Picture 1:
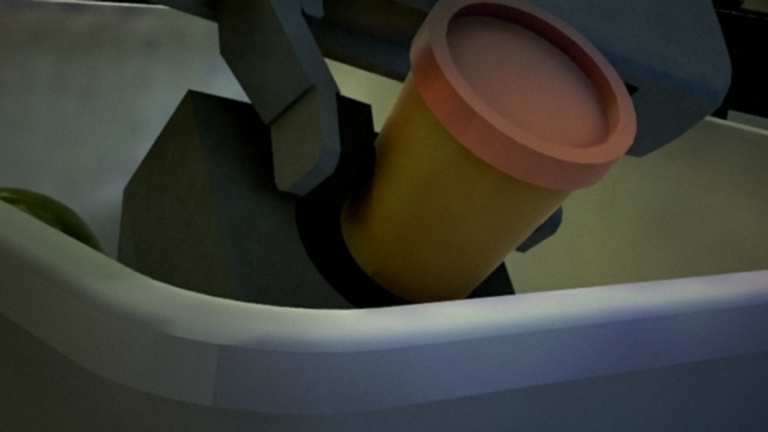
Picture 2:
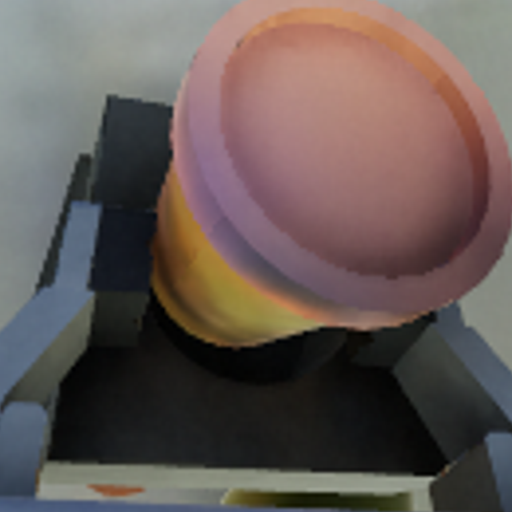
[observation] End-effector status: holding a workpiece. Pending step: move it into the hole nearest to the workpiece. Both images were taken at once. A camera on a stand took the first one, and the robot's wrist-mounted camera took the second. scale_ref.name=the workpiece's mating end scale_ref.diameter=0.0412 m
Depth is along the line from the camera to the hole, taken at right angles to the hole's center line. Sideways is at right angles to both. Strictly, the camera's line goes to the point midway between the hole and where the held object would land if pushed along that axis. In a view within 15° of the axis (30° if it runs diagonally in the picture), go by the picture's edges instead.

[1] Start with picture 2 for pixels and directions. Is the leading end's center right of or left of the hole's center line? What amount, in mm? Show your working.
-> Leading end at (232, 254), hole at (255, 257)
Gap along the axis ≈ 1.3 mm
Pushed straight in, it lands at (230, 256)
Its miss has a component of 24.9 px left
Scale that way ≈ 4.83 px/mm
Offset = 24.9 / 4.83 = 5.2 mm
Answer: Left, 5.2 mm

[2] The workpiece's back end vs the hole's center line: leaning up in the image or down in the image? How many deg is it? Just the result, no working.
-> Down, 1 degree

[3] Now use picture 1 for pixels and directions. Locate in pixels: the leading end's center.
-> (409, 244)

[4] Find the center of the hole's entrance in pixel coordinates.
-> (388, 245)

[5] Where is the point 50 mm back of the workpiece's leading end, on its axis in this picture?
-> (523, 90)

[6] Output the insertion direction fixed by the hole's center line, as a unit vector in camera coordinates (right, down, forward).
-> [-0.51, 0.61, 0.61]

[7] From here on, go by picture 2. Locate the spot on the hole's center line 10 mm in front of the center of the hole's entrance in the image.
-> (270, 239)

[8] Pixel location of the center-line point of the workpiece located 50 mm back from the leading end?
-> (346, 139)

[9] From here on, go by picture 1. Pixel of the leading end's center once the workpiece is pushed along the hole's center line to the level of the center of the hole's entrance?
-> (406, 247)
